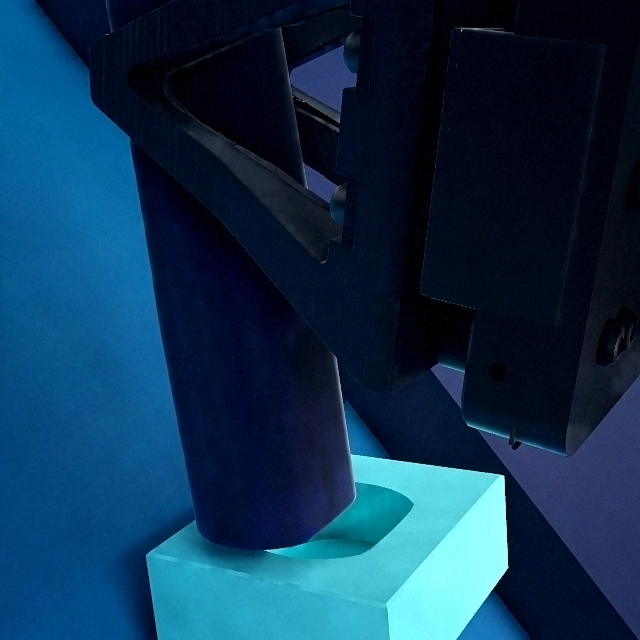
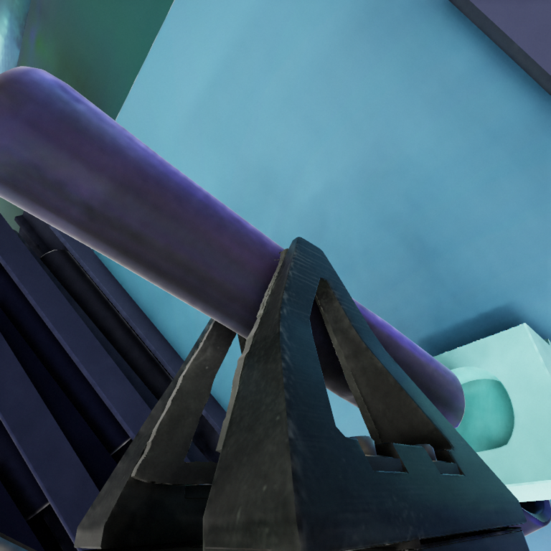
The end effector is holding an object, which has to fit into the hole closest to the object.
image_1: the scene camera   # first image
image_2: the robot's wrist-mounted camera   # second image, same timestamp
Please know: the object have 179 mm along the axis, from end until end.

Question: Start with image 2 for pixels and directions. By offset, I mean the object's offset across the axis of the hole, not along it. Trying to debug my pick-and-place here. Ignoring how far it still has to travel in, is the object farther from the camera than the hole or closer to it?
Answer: Farther
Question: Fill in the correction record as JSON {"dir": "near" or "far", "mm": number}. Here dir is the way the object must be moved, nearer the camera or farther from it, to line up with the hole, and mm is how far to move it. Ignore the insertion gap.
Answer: {"dir": "near", "mm": 12.0}
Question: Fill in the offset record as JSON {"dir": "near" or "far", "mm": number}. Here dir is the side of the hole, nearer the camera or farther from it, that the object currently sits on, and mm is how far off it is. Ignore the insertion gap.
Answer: {"dir": "far", "mm": 12.0}
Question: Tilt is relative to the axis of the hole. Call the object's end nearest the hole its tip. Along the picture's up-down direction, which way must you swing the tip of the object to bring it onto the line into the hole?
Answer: Upward
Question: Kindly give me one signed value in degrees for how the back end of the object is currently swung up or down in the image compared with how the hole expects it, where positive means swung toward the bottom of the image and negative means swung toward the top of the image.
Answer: -3°
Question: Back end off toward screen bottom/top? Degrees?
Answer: Toward screen top, 3°
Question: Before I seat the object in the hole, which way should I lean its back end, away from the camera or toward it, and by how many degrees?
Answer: Toward the camera, by 3 degrees.
